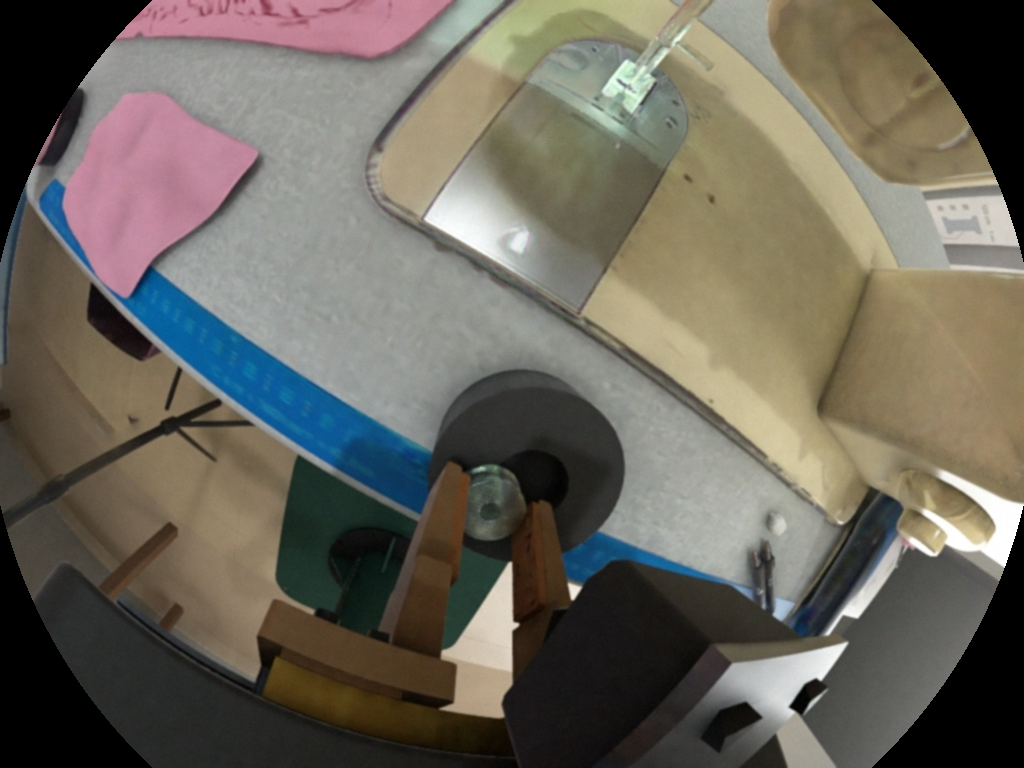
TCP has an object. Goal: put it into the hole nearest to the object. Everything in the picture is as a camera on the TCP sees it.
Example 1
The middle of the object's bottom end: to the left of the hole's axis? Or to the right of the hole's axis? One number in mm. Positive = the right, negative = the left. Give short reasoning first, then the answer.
Leading end at (487, 493), hole at (530, 486)
Gap along the axis ≈ 1.5 mm
Pushed straight in, it lands at (486, 491)
Its miss has a component of 43.3 px to the left
Scale that way ≈ 3.19 px/mm
Offset = 43.3 / 3.19 = 13.6 mm
Answer: -13.6
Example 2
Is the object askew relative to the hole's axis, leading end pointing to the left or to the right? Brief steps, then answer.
Leading end at (487, 493)
10 mm back along its center line: (490, 510)
If it were straight, that would be at (488, 510)
The difference has a component of 1.7 px to the right
At about 3.51 px/mm, that's 1.7 / 3.51 = 0.5 mm
Its back end leans asin(0.5 / 10) = 3° that way, so its leading end points to the left
Answer: left
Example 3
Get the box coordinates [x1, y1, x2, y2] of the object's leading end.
[453, 463, 519, 520]
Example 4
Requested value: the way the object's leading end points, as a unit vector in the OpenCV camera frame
[-0.14, -0.21, 0.97]
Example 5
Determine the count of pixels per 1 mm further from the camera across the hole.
2.7
